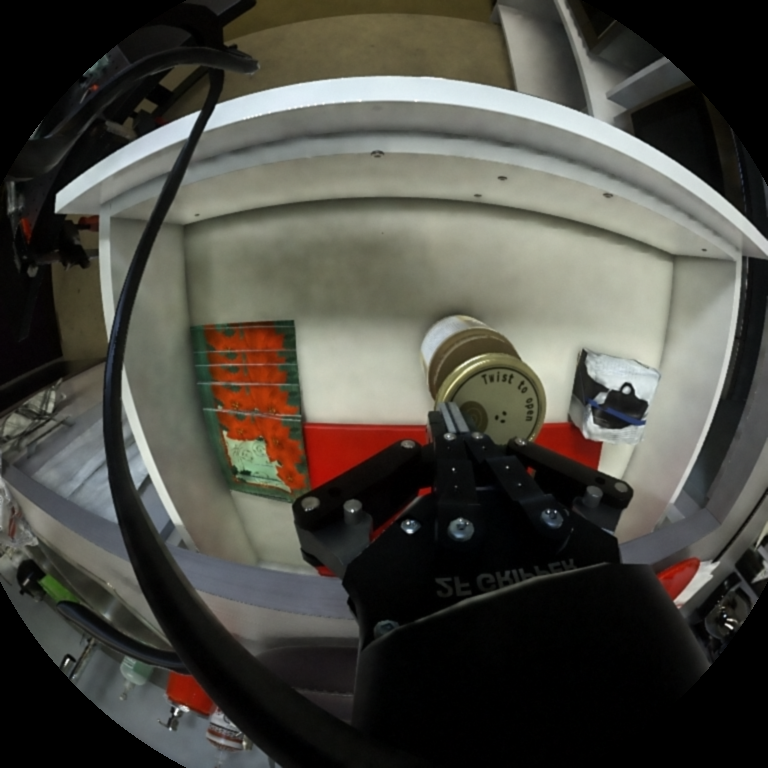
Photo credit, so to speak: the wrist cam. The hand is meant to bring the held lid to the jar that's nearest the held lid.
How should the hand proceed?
Tilt the held lid's back end 5.4 degrees down in the image, pivoting on its leading end. Move the held lid 1.9 mm right and 7.0 mm up in the image. Then push it straight on.
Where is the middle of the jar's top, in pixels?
(482, 384)
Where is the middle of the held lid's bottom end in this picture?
(490, 411)
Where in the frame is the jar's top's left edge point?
(435, 384)
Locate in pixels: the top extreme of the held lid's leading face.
(496, 352)
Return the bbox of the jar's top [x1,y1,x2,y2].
[435, 337, 525, 426]
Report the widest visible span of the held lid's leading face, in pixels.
116 px
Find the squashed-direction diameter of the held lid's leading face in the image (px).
101 px
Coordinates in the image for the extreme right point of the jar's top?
(525, 385)
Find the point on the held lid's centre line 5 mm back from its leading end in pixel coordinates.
(493, 414)
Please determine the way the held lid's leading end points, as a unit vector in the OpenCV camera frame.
[0.01, -0.27, 0.96]
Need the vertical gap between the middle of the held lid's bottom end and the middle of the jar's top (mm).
27.4 mm
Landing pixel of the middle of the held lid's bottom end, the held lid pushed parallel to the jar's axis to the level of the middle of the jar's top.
(479, 394)
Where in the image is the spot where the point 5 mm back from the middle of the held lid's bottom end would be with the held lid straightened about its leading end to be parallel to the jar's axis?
(493, 414)
